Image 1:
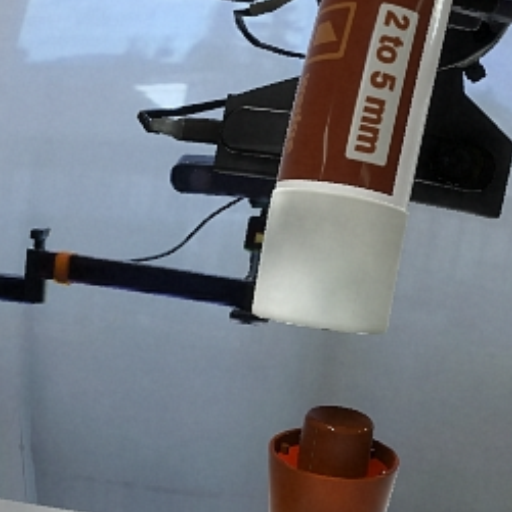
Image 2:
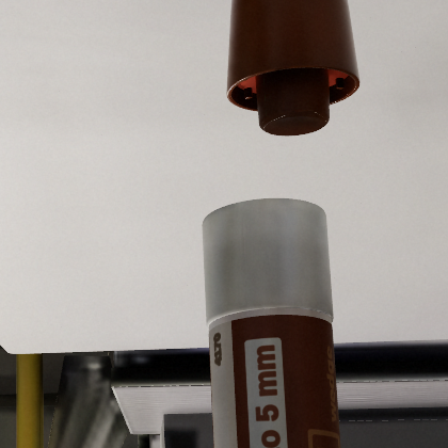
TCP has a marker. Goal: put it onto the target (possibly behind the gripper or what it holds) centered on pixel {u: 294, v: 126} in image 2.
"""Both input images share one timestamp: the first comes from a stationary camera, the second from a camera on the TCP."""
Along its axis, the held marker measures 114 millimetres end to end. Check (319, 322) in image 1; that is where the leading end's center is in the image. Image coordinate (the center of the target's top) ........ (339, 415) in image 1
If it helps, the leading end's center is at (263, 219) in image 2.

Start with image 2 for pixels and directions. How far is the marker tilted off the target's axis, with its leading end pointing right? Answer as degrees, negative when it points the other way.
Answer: -1
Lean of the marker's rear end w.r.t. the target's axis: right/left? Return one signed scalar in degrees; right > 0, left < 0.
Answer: 1
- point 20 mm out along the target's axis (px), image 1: (363, 274)
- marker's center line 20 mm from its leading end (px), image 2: (271, 352)
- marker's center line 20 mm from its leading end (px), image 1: (346, 172)
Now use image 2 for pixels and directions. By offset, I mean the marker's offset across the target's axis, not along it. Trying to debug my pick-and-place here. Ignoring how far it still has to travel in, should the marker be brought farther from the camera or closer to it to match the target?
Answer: Closer
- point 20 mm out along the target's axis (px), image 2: (300, 261)
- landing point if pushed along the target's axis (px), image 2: (259, 133)
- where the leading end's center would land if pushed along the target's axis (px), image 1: (305, 416)
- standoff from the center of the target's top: 13.1 mm
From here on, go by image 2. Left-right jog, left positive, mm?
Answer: -5.0 mm
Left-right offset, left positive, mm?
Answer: 5.0 mm
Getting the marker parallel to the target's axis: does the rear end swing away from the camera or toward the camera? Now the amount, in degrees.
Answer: 5° away
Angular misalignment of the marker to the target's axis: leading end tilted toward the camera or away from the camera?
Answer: away
